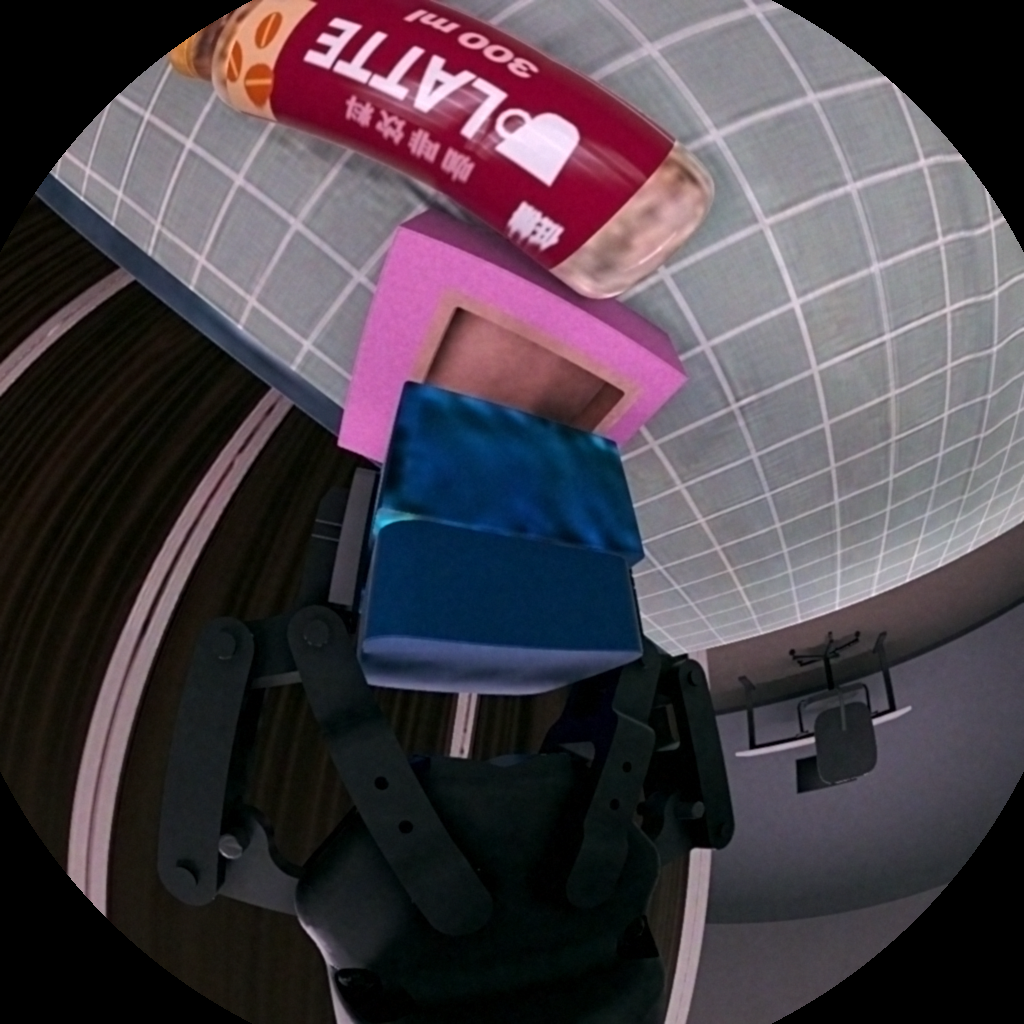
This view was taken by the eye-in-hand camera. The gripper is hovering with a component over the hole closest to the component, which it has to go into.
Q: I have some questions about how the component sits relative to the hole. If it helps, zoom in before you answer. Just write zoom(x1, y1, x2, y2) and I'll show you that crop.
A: zoom(290, 170, 900, 780)
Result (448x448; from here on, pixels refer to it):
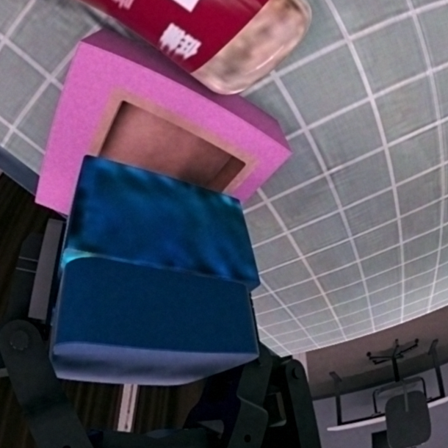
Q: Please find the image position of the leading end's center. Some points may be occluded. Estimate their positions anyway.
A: x=140, y=227
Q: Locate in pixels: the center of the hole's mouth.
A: x=156, y=179
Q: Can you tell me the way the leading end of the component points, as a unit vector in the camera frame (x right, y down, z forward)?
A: [-0.04, -0.83, 0.56]
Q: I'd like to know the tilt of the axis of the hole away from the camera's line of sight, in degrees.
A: 38
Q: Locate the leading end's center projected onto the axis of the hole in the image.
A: x=147, y=227
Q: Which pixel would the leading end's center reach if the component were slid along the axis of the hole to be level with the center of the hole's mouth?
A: x=150, y=179
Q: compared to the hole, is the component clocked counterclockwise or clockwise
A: counterclockwise
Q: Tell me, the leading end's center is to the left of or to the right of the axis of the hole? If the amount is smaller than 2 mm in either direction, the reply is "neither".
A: left
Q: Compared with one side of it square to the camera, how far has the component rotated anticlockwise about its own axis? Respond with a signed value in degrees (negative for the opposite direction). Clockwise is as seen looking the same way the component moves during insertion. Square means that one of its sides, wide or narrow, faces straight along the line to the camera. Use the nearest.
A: -19
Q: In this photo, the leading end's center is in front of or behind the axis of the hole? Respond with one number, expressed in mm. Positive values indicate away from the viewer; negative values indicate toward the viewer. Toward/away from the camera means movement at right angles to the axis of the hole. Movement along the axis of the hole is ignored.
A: 1
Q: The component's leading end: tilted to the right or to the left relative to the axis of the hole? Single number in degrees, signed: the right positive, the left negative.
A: -9
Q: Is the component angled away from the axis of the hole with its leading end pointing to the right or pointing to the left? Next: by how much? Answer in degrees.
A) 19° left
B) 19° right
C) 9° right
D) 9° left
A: D
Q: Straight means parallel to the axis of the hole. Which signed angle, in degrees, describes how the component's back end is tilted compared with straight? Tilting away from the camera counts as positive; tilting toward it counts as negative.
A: +3°
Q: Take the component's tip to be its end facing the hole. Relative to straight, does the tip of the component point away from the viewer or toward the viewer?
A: toward
